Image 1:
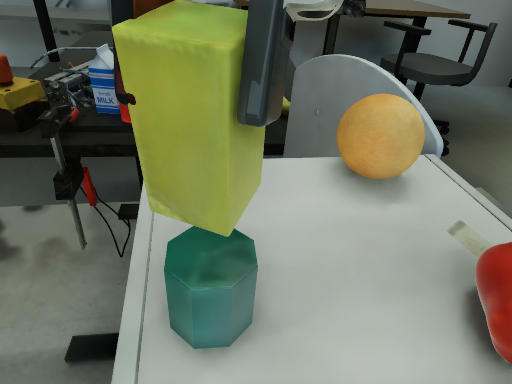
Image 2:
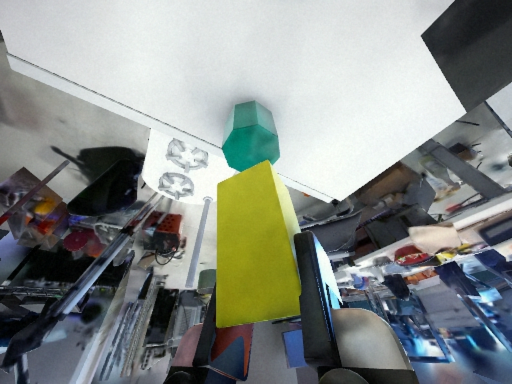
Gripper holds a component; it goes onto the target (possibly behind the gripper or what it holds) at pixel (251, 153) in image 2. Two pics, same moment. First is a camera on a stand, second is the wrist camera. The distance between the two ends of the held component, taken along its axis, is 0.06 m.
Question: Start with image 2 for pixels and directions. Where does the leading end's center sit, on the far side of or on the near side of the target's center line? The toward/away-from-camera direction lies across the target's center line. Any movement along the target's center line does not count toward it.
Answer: Far side
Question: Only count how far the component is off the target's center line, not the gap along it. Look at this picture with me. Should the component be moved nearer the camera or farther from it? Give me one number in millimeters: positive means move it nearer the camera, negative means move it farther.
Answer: +1.8 mm
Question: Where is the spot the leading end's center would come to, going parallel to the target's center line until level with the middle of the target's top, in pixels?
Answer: [252, 155]
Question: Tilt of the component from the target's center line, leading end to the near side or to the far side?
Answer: Near side
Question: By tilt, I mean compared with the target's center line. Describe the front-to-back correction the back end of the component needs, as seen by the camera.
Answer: Leaning toward the camera
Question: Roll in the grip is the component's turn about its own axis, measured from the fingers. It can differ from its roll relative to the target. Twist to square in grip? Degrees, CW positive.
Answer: -5.0°
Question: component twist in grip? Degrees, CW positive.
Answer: +5.0°
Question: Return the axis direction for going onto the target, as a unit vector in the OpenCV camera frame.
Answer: [-0.05, -0.73, 0.68]
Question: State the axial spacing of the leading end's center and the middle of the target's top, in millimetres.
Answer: 29.6 mm
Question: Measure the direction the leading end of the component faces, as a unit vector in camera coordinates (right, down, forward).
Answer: [-0.13, -0.79, 0.60]
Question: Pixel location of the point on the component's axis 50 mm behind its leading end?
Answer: [271, 287]
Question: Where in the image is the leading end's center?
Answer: [254, 186]
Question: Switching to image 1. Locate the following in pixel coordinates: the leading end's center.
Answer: [208, 197]
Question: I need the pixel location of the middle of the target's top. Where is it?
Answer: [211, 253]
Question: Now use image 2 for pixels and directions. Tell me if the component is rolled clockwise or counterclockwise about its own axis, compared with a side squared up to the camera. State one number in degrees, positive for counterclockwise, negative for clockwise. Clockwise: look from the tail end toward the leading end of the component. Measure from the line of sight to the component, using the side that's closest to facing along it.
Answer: 22.1
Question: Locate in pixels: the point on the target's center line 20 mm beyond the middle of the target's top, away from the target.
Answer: [253, 173]
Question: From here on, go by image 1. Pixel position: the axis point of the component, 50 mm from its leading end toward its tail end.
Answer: [201, 59]
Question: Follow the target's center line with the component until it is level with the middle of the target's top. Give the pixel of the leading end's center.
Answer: [208, 255]
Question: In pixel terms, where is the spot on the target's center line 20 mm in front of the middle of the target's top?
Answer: [211, 215]
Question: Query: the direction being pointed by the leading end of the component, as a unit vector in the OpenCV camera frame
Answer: [-0.05, 0.74, 0.67]
